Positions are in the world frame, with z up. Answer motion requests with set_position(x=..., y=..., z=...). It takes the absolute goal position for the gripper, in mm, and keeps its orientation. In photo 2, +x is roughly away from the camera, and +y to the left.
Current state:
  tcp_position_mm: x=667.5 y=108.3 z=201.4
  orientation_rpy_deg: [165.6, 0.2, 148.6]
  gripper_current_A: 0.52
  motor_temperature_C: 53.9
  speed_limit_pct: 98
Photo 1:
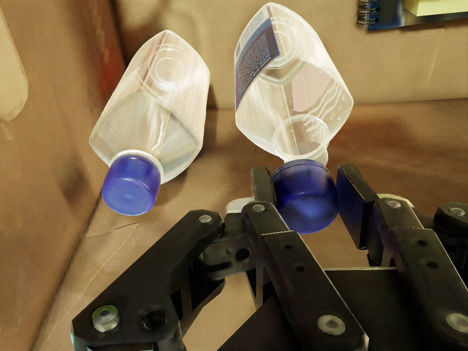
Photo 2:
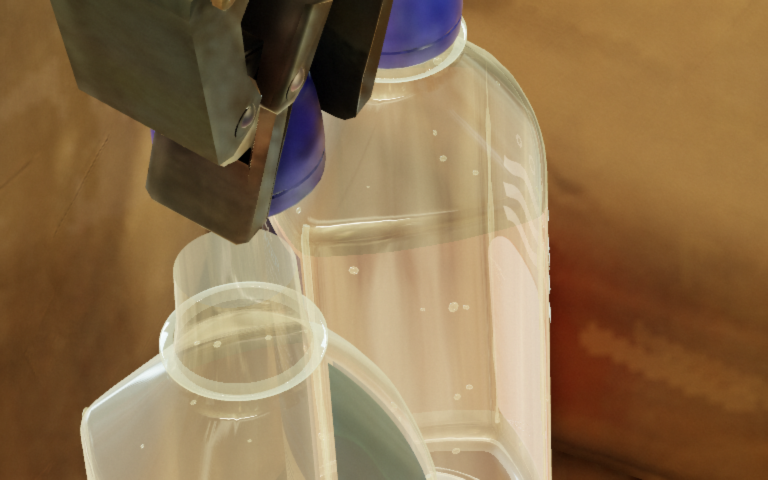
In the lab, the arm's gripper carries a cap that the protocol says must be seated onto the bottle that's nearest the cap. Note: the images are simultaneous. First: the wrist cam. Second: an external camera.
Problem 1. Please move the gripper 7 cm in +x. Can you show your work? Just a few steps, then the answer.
Now at x=667.5 y=108.3 z=201.4
Move by x=70.0 y=0.0 z=0.0
x: 667.5 + 70.0 = 737.5
y: 108.3 + 0.0 = 108.3
z: 201.4 + 0.0 = 201.4
Answer: set_position(x=737.5, y=108.3, z=201.4)
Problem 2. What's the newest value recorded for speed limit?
98%
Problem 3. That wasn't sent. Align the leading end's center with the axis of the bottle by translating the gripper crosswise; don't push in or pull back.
set_position(x=662.2, y=111.7, z=201.4)
